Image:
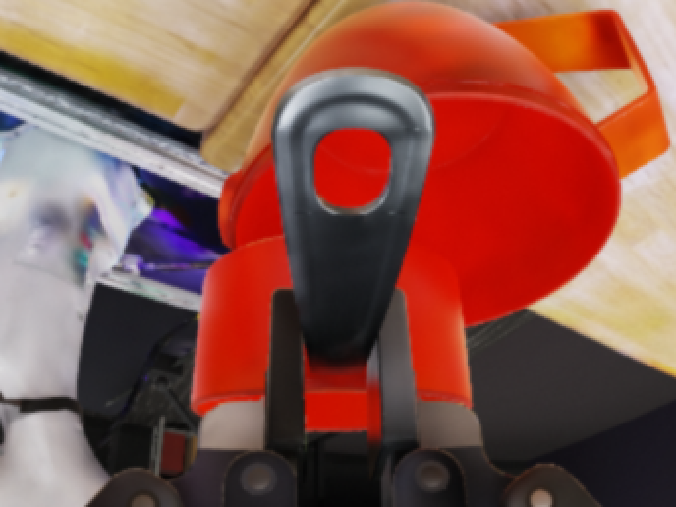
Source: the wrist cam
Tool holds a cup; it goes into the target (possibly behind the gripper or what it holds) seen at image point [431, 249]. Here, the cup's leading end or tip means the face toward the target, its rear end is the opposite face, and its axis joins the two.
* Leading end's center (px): (330, 286)
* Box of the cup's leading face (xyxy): [205, 229, 455, 324]
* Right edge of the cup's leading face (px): (455, 279)
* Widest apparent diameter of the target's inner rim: 384 px
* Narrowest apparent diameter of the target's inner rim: 227 px
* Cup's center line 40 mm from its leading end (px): (331, 402)
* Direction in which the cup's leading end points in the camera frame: [0.01, -0.88, 0.47]
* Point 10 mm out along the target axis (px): (434, 274)
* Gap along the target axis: 9.1 mm
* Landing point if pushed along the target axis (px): (330, 264)
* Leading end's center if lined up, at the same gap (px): (434, 271)
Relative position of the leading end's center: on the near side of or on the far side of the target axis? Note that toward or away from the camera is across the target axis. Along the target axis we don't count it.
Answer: Far side
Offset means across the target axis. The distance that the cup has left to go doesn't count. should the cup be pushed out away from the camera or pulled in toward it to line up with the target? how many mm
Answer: pulled in toward the camera, 4.1 mm
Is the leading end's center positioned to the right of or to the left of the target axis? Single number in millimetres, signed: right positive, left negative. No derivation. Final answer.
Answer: -35.4
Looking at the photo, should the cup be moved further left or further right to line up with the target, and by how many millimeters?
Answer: Further right, 35.4 mm
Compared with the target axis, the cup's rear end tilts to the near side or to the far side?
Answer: Far side
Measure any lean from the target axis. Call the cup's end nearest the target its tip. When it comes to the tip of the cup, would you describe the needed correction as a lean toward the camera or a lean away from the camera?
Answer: Away
